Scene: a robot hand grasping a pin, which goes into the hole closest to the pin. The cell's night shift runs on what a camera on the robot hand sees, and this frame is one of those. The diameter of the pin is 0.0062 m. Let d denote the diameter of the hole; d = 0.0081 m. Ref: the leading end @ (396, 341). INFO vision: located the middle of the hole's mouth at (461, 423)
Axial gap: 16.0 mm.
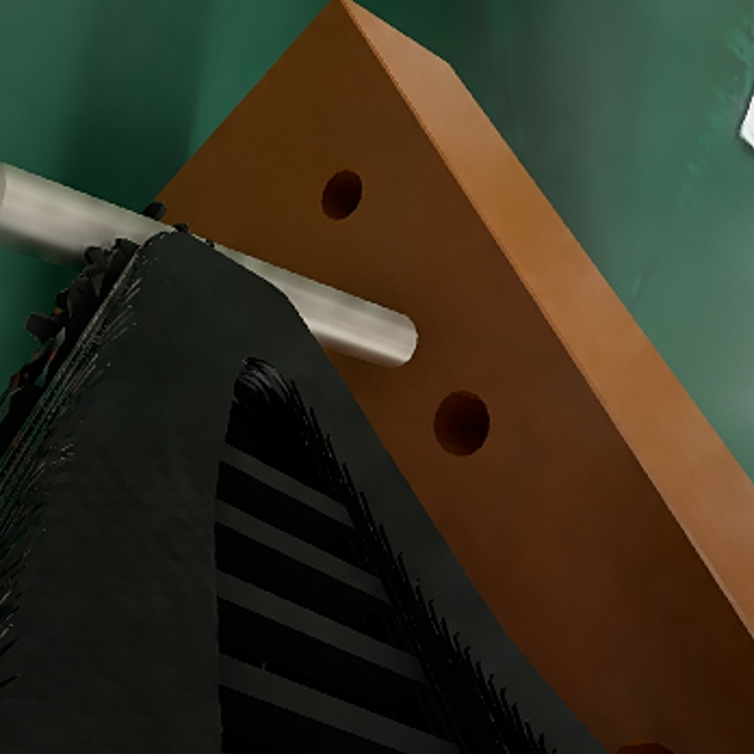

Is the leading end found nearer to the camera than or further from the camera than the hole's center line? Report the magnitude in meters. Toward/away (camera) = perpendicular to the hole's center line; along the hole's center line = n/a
0.000 m
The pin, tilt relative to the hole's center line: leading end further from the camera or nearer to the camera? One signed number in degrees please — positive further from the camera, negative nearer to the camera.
4
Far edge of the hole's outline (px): (434, 414)
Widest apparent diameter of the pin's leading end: 55 px
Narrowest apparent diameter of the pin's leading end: 45 px
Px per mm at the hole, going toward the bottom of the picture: 8.3
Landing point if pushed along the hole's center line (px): (478, 368)
